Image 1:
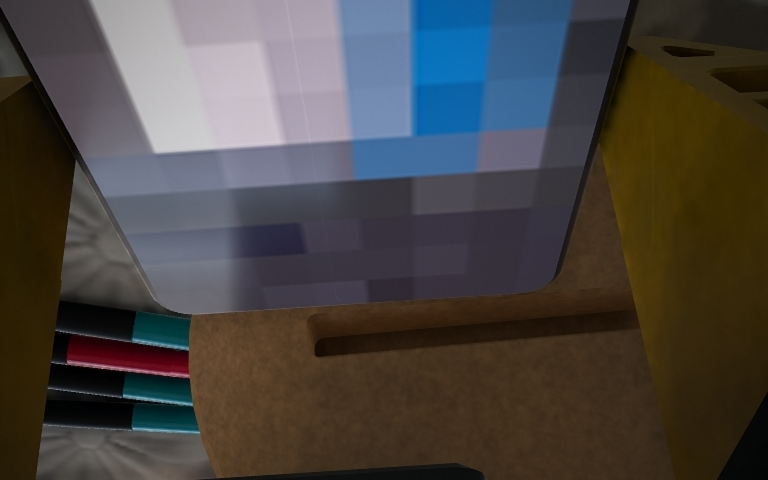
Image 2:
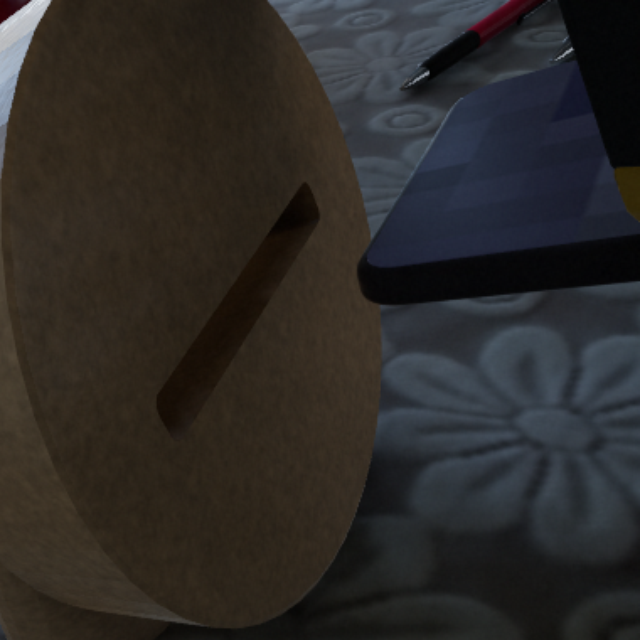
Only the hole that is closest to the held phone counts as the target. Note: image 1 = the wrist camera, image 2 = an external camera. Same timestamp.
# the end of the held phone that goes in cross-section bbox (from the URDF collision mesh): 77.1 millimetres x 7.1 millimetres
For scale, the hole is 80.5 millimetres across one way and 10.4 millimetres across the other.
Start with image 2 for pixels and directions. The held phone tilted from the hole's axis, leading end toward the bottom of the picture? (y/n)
No
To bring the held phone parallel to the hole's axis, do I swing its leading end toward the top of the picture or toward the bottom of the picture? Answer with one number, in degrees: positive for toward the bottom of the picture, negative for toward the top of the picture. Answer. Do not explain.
6
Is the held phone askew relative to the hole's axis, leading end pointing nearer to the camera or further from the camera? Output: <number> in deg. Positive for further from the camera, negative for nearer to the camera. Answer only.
-1
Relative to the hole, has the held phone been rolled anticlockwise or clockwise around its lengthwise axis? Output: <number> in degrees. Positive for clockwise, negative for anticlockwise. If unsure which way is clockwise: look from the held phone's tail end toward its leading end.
1
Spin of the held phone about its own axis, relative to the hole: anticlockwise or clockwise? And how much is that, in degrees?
1° clockwise
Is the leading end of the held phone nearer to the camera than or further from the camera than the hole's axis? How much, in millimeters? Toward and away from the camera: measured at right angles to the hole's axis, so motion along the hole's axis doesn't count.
24.4 mm further
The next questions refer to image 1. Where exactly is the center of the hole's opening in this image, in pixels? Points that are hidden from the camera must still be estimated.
[487, 319]
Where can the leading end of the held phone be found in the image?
[358, 292]
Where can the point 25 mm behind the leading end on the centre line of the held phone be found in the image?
[349, 222]
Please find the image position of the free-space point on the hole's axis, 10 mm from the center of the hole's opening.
[491, 302]
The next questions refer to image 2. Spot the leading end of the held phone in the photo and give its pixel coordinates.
[409, 189]
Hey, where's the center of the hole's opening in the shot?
[249, 296]
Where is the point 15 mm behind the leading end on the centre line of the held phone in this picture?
[500, 170]
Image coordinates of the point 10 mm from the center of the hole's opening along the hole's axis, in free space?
[296, 285]
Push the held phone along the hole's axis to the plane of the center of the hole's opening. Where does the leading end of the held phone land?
[293, 223]
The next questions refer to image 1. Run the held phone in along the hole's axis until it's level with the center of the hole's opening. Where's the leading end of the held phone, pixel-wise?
[365, 334]
